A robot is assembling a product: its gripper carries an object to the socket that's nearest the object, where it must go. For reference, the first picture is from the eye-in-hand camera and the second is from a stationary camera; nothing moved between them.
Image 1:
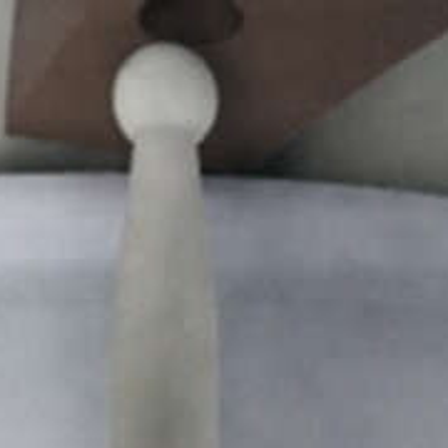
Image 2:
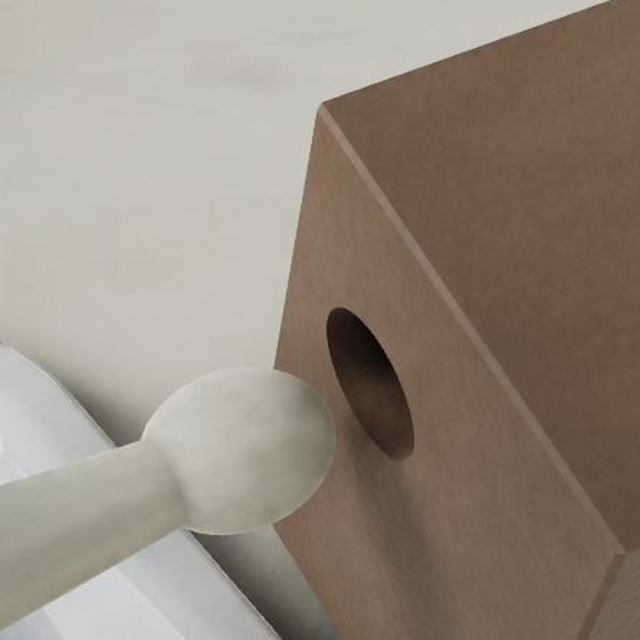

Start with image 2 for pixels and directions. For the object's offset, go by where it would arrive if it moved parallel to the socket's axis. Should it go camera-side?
Yes.
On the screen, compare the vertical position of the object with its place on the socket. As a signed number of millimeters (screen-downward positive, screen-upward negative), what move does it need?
-0.7 mm
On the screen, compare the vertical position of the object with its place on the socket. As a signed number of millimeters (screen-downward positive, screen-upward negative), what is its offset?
+0.7 mm
